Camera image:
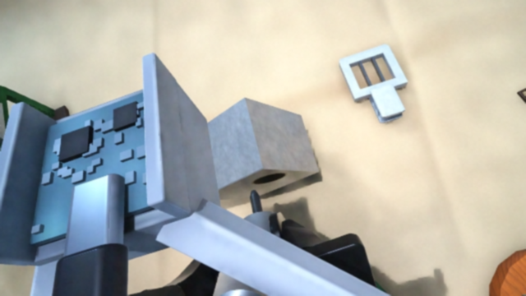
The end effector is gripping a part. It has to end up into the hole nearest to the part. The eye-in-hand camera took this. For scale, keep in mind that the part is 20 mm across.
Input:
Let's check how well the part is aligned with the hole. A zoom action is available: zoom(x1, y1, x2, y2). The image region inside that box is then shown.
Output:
zoom(180, 140, 290, 250)
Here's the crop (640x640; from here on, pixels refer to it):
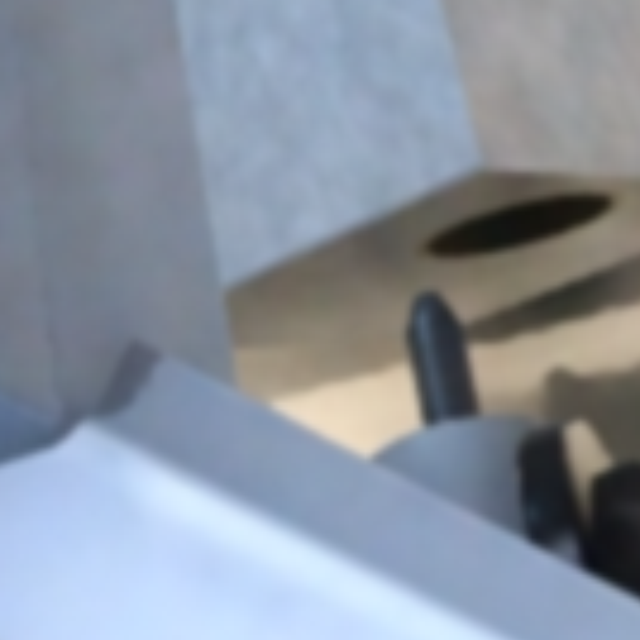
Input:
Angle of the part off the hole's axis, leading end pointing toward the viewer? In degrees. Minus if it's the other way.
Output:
-13
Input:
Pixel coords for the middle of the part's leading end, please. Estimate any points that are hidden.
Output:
[426, 295]
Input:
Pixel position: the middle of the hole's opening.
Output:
[519, 226]
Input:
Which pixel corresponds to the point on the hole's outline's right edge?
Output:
[613, 202]
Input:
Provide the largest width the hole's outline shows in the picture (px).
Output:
193
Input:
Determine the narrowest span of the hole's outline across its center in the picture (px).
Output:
41
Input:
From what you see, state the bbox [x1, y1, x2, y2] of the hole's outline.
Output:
[426, 194, 613, 256]
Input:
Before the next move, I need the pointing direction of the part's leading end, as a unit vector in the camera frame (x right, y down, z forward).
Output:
[-0.21, -0.83, 0.52]
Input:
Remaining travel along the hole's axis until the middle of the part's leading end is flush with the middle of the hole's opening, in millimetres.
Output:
5.8 mm
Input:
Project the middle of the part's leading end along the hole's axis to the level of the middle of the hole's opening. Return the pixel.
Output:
[413, 243]
